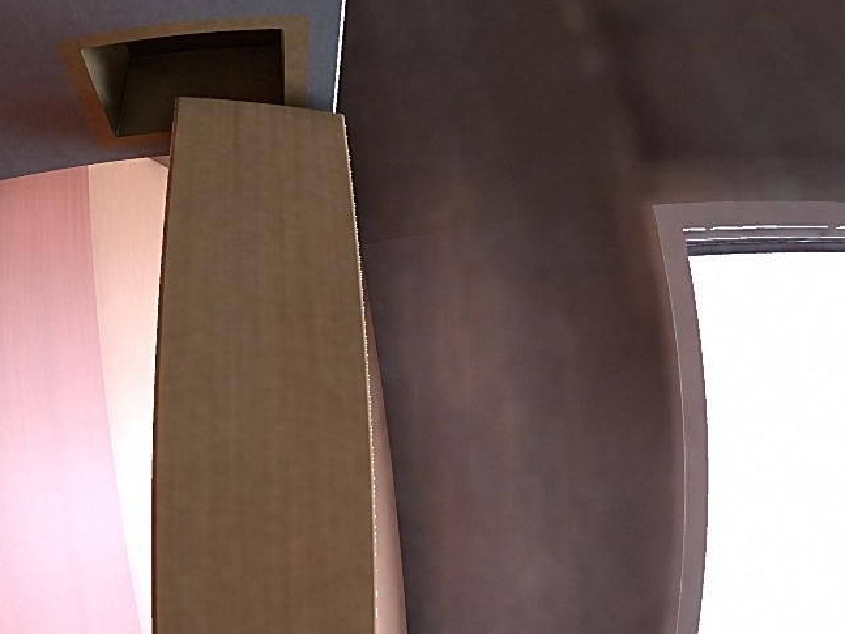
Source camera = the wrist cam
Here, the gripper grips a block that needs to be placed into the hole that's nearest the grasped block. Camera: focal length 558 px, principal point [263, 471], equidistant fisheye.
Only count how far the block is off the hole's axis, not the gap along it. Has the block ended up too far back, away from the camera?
Yes

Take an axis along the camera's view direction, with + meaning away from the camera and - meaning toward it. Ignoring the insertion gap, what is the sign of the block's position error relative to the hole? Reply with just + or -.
+

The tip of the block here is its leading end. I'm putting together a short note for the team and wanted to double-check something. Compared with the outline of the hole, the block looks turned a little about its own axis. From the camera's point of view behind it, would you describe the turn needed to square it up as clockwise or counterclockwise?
Counterclockwise

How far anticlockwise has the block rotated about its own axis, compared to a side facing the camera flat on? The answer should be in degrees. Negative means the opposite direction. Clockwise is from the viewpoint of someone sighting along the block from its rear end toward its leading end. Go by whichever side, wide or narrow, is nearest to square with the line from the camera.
-9

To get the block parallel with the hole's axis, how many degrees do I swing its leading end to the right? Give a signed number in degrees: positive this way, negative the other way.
0

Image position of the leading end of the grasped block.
[252, 139]

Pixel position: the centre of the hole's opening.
[189, 85]

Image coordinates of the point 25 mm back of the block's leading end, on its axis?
[253, 219]

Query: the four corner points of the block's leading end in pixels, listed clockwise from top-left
[175, 95], [344, 113], [316, 179], [171, 167]

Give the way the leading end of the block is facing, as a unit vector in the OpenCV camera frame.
[-0.01, -0.99, 0.15]

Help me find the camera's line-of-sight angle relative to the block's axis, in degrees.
47

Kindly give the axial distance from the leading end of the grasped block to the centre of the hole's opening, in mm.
1

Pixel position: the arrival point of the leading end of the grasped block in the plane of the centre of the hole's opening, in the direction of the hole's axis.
[252, 135]

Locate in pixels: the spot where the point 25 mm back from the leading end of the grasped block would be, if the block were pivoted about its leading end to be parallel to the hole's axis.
[253, 219]
